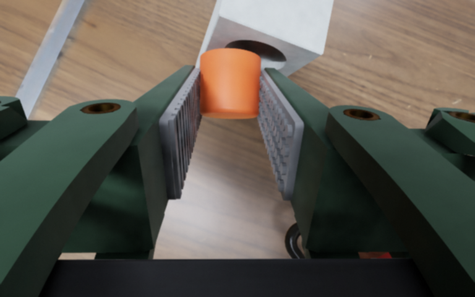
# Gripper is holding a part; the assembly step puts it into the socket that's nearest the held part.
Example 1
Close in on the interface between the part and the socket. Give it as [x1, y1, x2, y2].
[140, 0, 320, 180]
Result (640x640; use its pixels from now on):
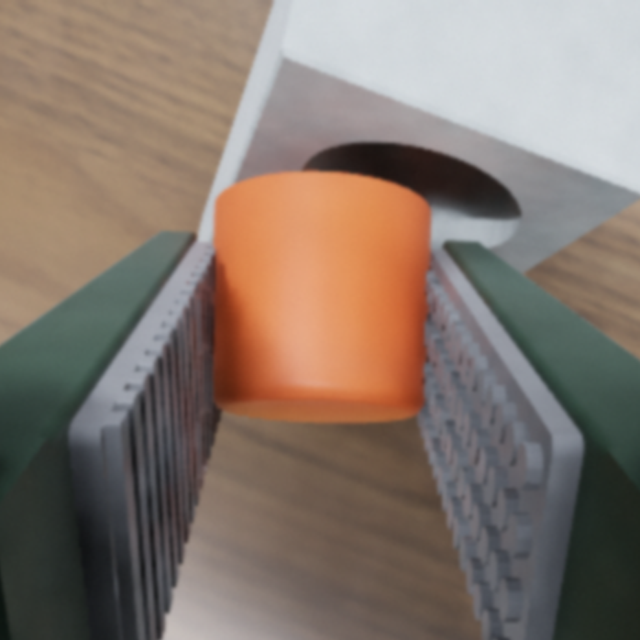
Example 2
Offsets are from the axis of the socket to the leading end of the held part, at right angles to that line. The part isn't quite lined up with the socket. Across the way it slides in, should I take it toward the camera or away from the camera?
toward
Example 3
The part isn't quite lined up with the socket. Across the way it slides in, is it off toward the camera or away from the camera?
away
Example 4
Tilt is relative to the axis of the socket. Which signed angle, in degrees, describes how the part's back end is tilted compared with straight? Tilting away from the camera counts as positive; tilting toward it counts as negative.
+5°
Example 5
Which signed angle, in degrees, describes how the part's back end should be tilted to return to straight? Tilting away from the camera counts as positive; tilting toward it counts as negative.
-5°
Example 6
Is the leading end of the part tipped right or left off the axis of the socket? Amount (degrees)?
Left, 11°
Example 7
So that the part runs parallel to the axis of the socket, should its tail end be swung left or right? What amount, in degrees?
Left, 11°
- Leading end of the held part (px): [323, 212]
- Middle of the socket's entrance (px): [409, 203]
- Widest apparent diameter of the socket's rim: 224 px
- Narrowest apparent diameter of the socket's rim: 101 px
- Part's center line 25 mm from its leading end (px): [317, 409]
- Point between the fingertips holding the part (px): [318, 332]
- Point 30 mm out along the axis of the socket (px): [359, 433]
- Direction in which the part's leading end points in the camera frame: [0.03, -1.00, -0.01]
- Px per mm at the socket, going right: 7.9
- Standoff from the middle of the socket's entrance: 3.0 mm
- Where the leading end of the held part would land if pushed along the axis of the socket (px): [328, 190]
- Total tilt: 12°
